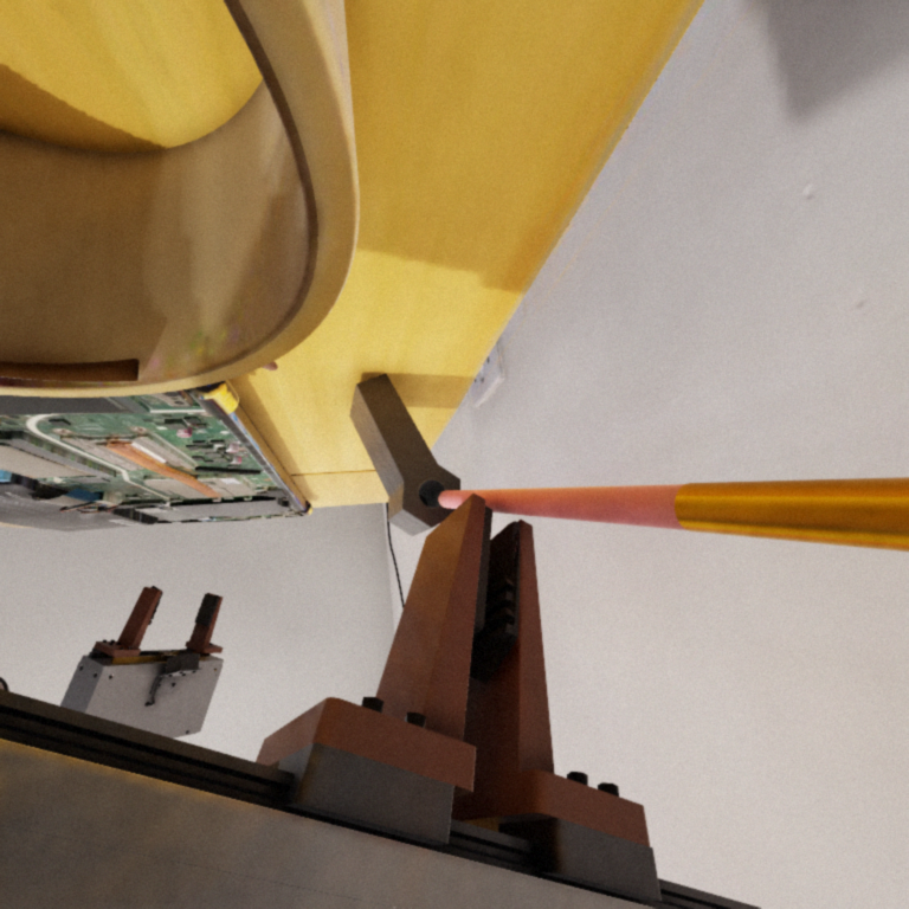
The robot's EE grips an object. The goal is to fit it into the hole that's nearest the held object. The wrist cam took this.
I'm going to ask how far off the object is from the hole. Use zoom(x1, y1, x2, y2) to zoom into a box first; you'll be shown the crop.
zoom(380, 430, 500, 550)
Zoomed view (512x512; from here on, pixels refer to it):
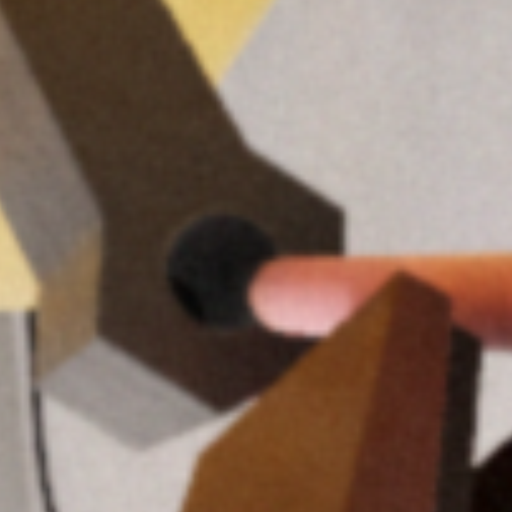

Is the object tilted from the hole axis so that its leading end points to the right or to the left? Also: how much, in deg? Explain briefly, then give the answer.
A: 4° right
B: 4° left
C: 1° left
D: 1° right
Leading end at [275, 294]
30 mm back along its center line: [407, 299]
If it were straight, that would be at [382, 230]
The difference has a component of 27.4 px to the right
At about 12.14 px/mm, that's 27.4 / 12.14 = 2.3 mm
Its rear end leans asin(2.3 / 30) = 4° that way, so its leading end points to the left
Answer: B

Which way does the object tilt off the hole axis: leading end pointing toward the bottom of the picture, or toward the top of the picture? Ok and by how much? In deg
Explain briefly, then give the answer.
Leading end at [275, 294]
30 mm back along its center line: [407, 299]
If it were straight, that would be at [382, 230]
The difference has a component of 66.2 px toward the bottom of the picture
At about 12.54 px/mm, that's 66.2 / 12.54 = 5.3 mm
Its rear end leans asin(5.3 / 30) = 10° that way, so its leading end points toward the top of the picture
Answer: up, 10°

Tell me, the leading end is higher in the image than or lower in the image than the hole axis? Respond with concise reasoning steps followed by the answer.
Leading end at [275, 294], hole at [226, 270]
Gap along the axis ≈ 5.7 mm
Pushed straight in, it lands at [259, 304]
Its miss has a component of 31.6 px toward the bottom of the picture
Scale that way ≈ 10.23 px/mm
Offset = 31.6 / 10.23 = 3.1 mm
Answer: lower
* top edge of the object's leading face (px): [278, 261]
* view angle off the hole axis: 18°
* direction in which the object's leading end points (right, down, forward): [-0.36, 0.08, 0.93]
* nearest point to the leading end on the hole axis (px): [241, 260]
